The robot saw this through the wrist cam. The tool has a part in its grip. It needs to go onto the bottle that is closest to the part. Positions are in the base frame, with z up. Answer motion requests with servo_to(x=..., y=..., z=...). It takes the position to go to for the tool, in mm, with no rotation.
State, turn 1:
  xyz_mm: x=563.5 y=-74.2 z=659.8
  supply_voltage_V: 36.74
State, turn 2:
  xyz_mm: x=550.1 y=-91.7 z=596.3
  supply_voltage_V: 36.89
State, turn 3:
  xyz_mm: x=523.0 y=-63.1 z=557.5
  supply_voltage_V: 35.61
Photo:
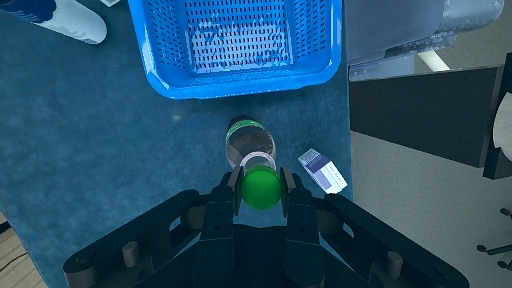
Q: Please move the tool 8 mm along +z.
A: servo_to(x=523.0, y=-63.1, z=565.5)
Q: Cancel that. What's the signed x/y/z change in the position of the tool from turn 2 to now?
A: x=-27.1 y=28.6 z=-38.8
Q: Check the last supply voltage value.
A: 35.61 V
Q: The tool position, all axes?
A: x=523.0 y=-63.1 z=557.5
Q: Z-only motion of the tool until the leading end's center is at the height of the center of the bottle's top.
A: servo_to(x=523.0, y=-63.1, z=550.5)
